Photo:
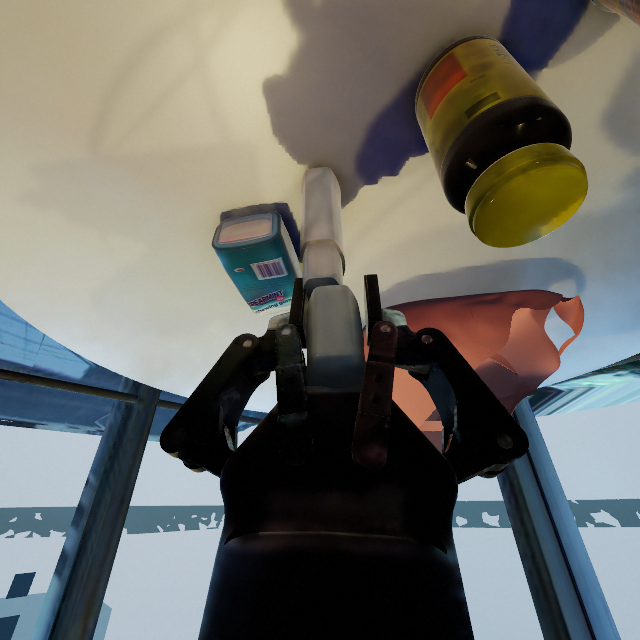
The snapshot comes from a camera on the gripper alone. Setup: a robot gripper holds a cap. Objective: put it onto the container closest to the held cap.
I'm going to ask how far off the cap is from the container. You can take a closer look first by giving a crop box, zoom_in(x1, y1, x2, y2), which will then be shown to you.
zoom_in(190, 230, 420, 460)
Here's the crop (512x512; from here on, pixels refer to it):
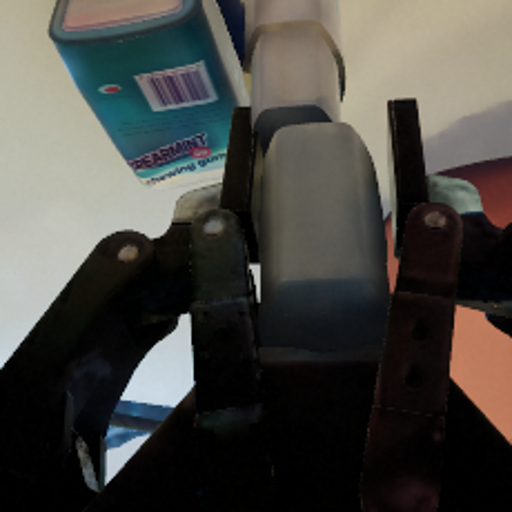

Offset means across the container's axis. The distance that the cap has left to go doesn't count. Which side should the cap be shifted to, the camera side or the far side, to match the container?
The far side, 2.2 mm.

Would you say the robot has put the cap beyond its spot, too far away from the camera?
No

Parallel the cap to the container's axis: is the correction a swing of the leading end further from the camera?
No

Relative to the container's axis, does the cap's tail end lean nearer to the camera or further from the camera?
Nearer

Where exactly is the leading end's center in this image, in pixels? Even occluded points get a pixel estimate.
[319, 190]

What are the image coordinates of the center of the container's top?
[297, 155]

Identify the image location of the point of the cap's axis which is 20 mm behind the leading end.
[322, 253]

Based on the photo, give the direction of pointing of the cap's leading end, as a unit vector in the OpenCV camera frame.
[-0.01, -0.75, 0.67]

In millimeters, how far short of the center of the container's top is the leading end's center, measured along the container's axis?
12.5 mm

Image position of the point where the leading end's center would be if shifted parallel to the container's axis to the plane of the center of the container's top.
[317, 149]

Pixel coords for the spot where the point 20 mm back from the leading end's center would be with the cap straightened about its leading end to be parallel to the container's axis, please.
[322, 261]
